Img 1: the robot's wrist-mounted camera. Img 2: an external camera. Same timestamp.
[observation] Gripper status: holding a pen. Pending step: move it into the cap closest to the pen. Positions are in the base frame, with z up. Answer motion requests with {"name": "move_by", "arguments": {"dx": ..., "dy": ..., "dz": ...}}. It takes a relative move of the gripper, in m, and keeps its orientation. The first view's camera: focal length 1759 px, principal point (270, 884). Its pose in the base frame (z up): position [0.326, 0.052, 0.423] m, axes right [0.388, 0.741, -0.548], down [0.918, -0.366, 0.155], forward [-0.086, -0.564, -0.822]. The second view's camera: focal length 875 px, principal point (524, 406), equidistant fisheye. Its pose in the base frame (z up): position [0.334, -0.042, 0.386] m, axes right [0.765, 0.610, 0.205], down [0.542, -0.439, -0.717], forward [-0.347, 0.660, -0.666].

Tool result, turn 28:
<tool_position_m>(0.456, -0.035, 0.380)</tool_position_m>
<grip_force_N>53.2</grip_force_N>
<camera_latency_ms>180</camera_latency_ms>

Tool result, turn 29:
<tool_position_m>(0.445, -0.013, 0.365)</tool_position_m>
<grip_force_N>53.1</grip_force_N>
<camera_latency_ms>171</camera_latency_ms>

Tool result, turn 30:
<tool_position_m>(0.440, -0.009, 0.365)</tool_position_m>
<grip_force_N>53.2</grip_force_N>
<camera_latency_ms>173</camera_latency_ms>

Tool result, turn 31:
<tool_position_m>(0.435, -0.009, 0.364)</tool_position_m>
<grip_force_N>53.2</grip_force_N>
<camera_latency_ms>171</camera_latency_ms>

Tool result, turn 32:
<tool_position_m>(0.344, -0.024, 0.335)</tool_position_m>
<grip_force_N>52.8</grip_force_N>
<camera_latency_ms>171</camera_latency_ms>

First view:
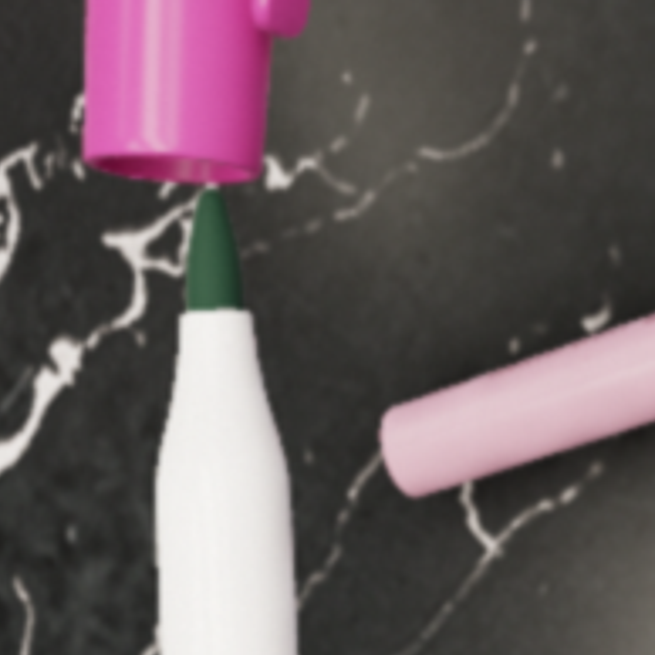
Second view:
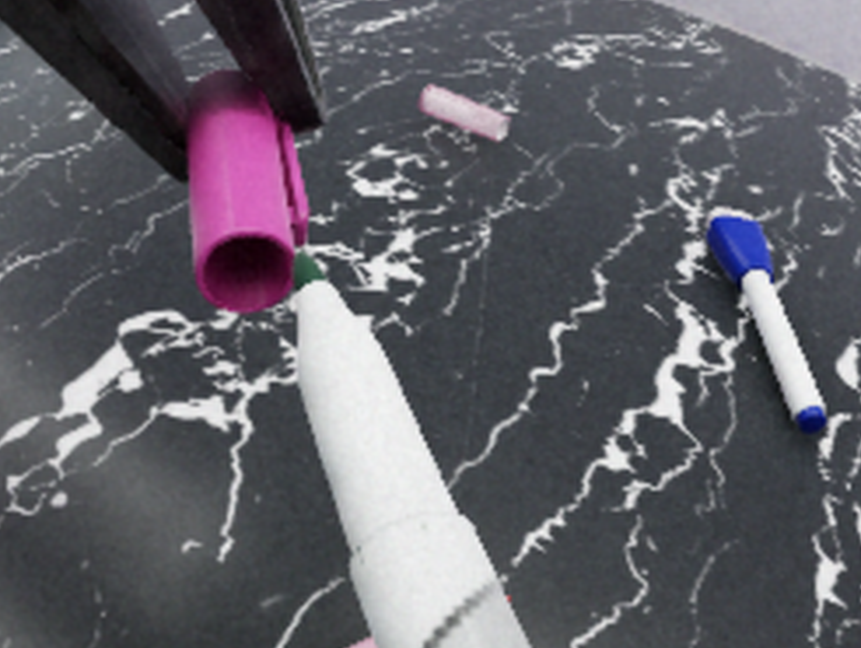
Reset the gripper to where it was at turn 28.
{"name": "move_by", "arguments": {"dx": 0.112, "dy": -0.011, "dz": 0.045}}
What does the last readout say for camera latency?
171 ms
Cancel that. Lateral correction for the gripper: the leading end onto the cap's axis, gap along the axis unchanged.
{"name": "move_by", "arguments": {"dx": -0.003, "dy": -0.004, "dz": -0.003}}
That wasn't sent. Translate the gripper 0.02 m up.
{"name": "move_by", "arguments": {"dx": 0.000, "dy": 0.000, "dz": 0.020}}
